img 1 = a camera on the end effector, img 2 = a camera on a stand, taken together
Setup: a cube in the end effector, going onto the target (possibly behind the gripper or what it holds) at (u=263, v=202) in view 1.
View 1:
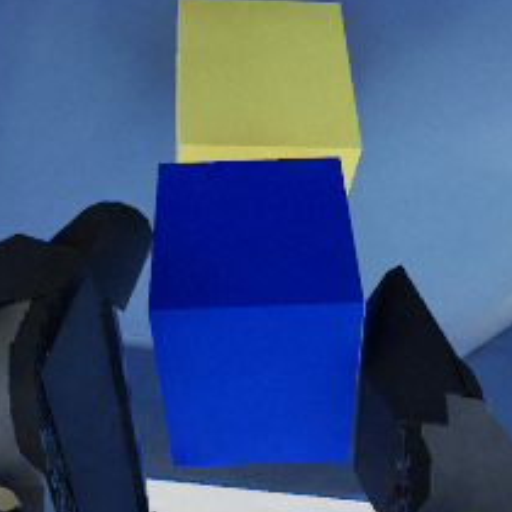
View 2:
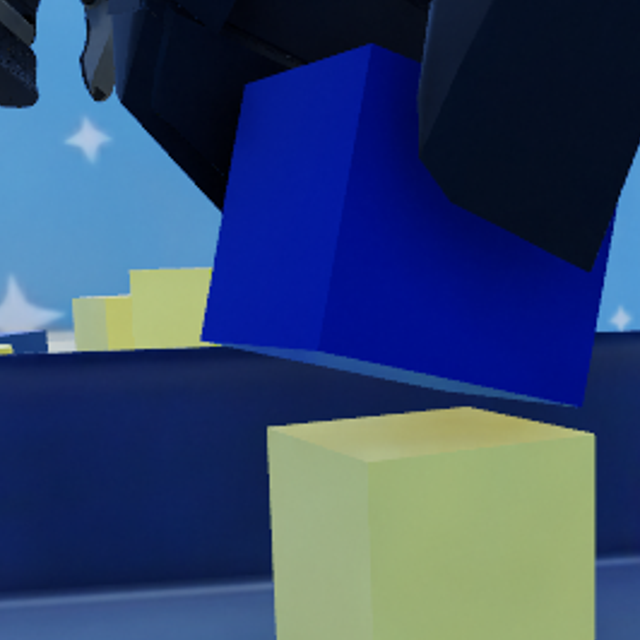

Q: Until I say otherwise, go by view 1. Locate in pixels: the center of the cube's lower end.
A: x=252, y=247

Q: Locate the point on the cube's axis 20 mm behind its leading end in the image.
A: x=256, y=339

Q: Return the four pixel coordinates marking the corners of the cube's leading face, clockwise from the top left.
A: x=158, y=163, x=340, y=156, x=330, y=316, x=179, y=322

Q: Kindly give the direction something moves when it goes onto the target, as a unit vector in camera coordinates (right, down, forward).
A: [-0.04, -0.87, 0.49]

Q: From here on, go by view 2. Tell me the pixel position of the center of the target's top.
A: x=424, y=429

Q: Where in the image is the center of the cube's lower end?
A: x=390, y=374

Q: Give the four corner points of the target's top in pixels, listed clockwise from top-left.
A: x=264, y=427, x=467, y=407, x=597, y=432, x=366, y=460

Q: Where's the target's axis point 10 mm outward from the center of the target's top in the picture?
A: x=421, y=343

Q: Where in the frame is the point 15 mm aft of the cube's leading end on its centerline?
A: x=412, y=245

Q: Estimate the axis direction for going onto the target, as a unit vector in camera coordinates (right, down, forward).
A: [0.02, 0.99, 0.15]

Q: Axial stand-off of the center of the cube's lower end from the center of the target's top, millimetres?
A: 6.6 mm

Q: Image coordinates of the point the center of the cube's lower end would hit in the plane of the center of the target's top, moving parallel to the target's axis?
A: x=391, y=430

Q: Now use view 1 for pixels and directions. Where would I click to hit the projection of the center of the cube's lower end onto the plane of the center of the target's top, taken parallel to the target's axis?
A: x=250, y=214

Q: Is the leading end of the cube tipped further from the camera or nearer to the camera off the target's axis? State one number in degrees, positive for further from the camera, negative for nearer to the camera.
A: 14

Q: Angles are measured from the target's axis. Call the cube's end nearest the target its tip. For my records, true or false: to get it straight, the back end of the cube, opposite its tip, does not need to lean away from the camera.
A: False

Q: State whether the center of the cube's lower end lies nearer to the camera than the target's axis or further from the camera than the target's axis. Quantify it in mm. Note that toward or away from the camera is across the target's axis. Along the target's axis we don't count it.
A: 3.0 mm further

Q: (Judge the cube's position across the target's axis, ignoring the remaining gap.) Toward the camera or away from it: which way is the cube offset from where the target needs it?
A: Away

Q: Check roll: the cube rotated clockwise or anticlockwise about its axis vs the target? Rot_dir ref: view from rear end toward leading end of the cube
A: Anticlockwise

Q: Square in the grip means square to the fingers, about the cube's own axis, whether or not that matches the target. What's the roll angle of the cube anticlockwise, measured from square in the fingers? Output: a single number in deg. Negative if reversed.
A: 0

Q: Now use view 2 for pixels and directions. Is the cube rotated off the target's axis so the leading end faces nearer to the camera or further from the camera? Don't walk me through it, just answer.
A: Nearer

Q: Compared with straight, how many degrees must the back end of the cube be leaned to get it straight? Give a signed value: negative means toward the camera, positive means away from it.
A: -9°
